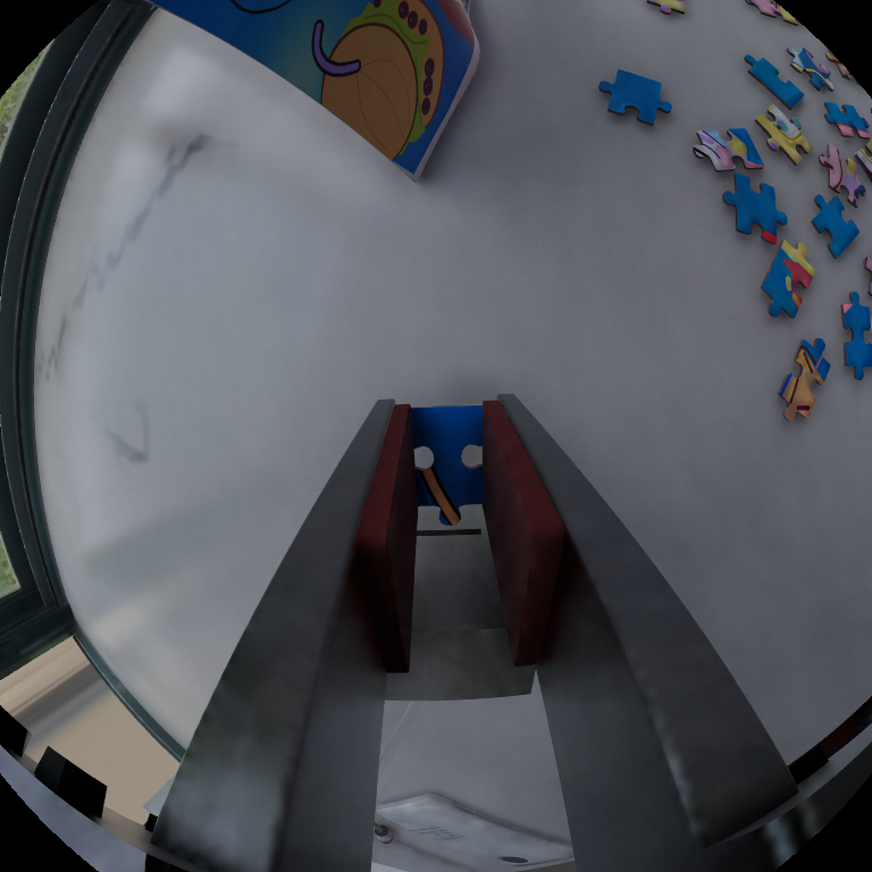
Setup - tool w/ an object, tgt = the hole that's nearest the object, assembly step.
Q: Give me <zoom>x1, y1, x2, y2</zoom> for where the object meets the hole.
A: <zoom>300, 320, 590, 610</zoom>
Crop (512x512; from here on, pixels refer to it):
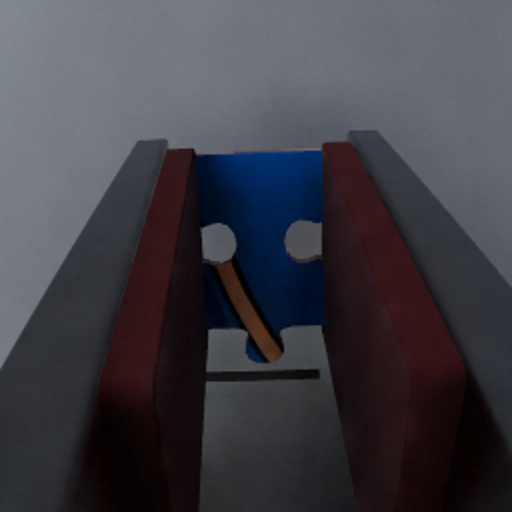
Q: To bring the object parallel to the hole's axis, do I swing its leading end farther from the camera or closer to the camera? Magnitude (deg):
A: 0 degrees
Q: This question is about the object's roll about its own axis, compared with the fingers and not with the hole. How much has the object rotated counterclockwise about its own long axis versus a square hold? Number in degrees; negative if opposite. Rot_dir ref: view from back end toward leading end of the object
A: -2
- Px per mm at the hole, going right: 7.3
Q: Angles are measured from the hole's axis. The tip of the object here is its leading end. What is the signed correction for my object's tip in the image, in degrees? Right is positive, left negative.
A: -2°
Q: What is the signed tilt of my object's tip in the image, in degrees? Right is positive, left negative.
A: 2°
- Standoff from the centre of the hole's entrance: 7.5 mm
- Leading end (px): (265, 360)
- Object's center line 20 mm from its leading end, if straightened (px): (263, 194)
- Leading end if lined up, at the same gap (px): (261, 325)
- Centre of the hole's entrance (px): (262, 375)
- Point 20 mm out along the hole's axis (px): (260, 235)
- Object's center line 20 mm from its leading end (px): (258, 195)
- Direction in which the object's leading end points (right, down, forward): [0.05, 0.97, 0.22]
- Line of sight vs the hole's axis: 63 degrees
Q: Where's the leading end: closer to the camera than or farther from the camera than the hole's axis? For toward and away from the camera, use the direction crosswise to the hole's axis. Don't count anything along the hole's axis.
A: Closer
